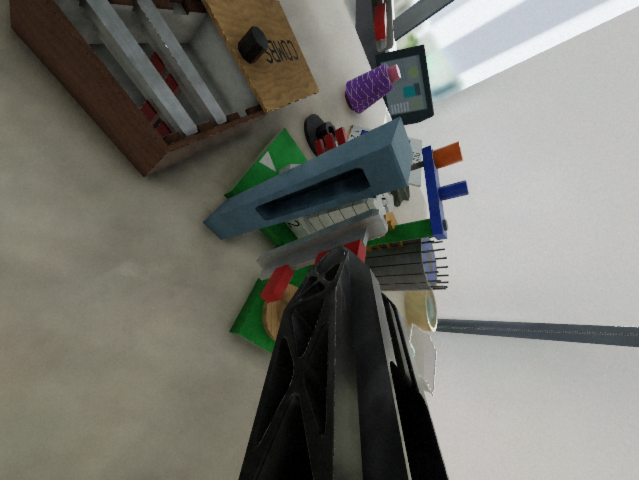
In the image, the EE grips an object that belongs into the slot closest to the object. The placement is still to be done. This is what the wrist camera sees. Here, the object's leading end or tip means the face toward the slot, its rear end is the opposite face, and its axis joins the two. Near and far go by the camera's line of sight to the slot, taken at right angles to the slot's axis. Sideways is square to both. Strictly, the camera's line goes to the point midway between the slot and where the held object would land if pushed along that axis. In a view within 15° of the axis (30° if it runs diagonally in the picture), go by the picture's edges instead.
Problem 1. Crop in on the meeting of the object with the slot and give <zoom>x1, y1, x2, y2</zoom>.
<zoom>200, 70, 470, 340</zoom>
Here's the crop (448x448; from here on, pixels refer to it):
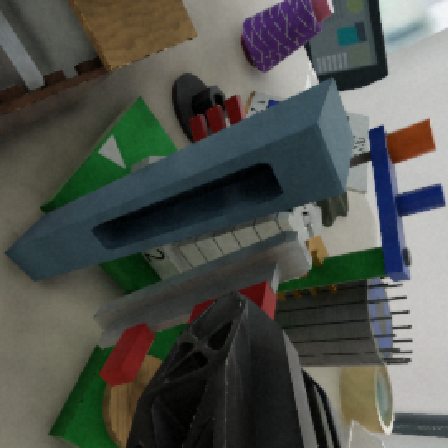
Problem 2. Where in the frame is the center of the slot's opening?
[171, 214]
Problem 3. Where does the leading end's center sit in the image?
[190, 286]
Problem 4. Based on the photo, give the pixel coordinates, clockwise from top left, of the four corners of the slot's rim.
[88, 228], [267, 159], [285, 196], [107, 251]
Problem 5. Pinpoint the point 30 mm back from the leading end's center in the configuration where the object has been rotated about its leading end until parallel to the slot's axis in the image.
[152, 359]
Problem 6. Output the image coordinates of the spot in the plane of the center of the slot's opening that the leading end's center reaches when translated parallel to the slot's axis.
[209, 249]
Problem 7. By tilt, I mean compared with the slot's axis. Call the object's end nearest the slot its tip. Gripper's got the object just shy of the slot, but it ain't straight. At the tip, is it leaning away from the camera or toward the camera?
Away
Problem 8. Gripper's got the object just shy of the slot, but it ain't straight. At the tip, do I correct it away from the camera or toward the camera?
Toward
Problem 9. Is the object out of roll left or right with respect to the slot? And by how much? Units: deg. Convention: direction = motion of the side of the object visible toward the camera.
left, 3°
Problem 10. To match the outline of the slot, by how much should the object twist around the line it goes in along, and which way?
Clockwise, 3°.
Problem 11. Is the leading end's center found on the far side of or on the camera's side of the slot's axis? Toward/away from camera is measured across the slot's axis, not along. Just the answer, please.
far side
